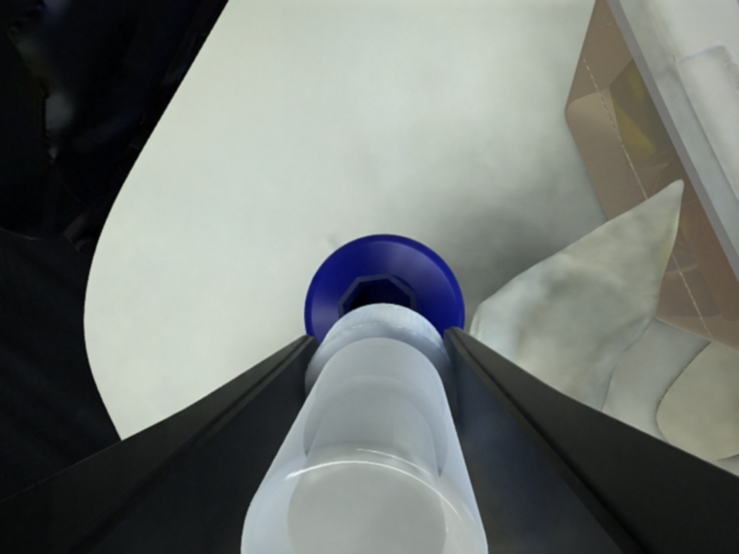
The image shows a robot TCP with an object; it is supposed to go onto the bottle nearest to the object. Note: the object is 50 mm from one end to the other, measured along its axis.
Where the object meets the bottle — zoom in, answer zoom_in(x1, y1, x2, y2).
zoom_in(140, 154, 540, 554)
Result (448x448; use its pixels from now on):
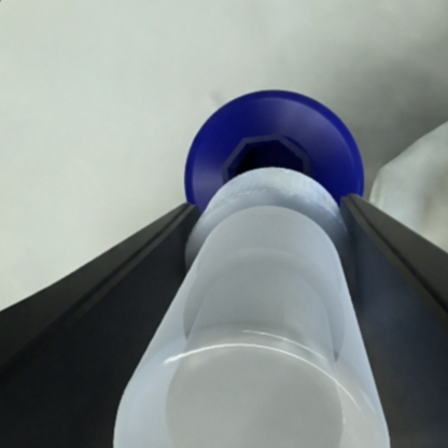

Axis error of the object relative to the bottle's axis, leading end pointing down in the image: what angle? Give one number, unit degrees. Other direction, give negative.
-11

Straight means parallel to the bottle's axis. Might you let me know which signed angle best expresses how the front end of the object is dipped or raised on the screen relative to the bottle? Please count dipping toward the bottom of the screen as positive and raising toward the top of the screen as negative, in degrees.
-11°

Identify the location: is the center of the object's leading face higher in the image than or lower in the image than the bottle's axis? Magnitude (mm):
Lower, 11.2 mm

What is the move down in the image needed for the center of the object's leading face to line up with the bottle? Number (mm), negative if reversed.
-11.2

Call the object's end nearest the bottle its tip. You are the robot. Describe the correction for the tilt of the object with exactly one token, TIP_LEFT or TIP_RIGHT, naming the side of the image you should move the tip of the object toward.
TIP_RIGHT

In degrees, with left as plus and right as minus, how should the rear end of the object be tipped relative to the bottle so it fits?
+2°
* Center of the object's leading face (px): (272, 239)
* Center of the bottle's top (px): (266, 179)
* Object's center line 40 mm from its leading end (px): (257, 375)
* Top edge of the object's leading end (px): (271, 167)
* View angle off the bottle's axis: 5 degrees
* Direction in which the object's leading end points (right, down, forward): [0.07, -0.11, 0.99]

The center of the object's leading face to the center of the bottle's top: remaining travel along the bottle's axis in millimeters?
Can't tell exactly from nearly end-on: about 12 to 24 mm. A side view would settle it.
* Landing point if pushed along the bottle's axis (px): (277, 228)
